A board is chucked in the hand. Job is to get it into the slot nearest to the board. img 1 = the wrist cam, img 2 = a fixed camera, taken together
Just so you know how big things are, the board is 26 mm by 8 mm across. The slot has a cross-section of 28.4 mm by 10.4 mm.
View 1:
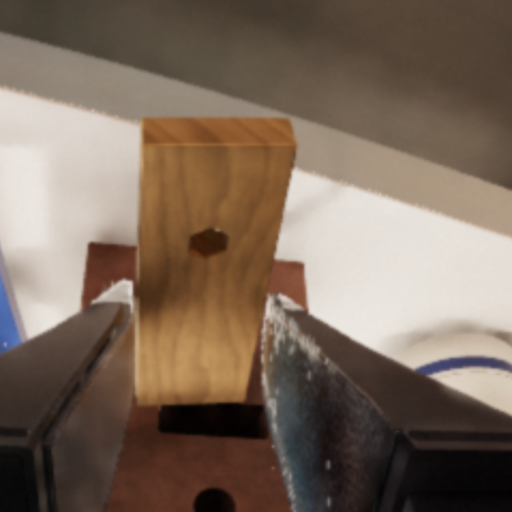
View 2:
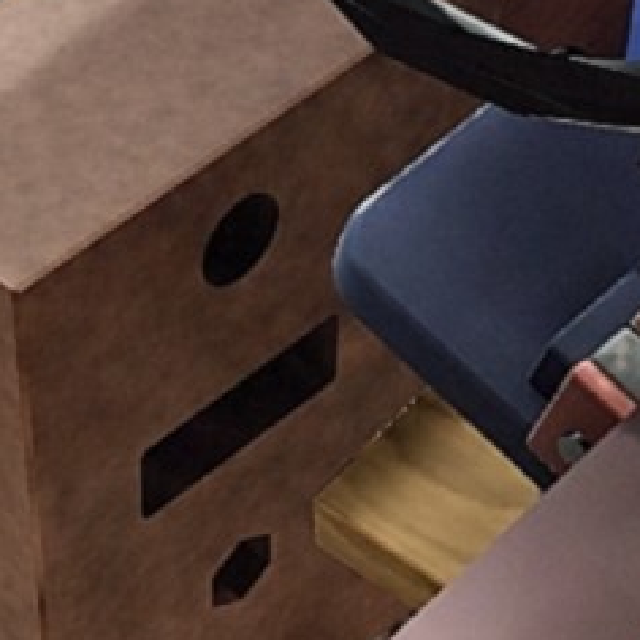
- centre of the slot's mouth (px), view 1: (213, 418)
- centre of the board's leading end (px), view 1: (189, 391)
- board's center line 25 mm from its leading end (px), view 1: (196, 328)
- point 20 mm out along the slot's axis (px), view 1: (225, 376)
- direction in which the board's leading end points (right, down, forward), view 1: [-0.12, 0.62, 0.78]
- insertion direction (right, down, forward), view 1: [-0.18, 0.61, 0.77]
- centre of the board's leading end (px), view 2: (394, 440)
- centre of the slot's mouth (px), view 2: (241, 415)
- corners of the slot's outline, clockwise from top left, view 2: (139, 454), (338, 309), (336, 379), (142, 522)
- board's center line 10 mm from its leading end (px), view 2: (471, 489)
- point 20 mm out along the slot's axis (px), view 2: (383, 520)
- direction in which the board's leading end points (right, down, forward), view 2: [-0.73, -0.52, 0.44]
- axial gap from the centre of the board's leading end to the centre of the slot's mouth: 14.0 mm
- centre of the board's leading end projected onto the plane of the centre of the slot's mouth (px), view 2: (295, 368)
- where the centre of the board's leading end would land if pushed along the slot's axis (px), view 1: (183, 420)

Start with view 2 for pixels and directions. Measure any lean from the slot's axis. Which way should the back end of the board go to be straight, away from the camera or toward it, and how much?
Toward the camera, 2.4 degrees.

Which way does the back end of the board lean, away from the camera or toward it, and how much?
Away from the camera, 2.4 degrees.

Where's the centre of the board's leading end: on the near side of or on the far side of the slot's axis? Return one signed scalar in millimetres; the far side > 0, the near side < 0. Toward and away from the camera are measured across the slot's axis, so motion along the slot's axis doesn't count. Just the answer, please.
3.4

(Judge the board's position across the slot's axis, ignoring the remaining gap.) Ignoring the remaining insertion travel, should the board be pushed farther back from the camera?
No.

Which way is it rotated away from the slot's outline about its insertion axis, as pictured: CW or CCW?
CCW

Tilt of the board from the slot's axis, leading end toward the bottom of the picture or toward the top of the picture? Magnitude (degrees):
2.9° down

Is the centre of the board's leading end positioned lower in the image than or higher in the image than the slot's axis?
higher

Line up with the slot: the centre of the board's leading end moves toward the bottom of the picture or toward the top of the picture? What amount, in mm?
7.1 mm down
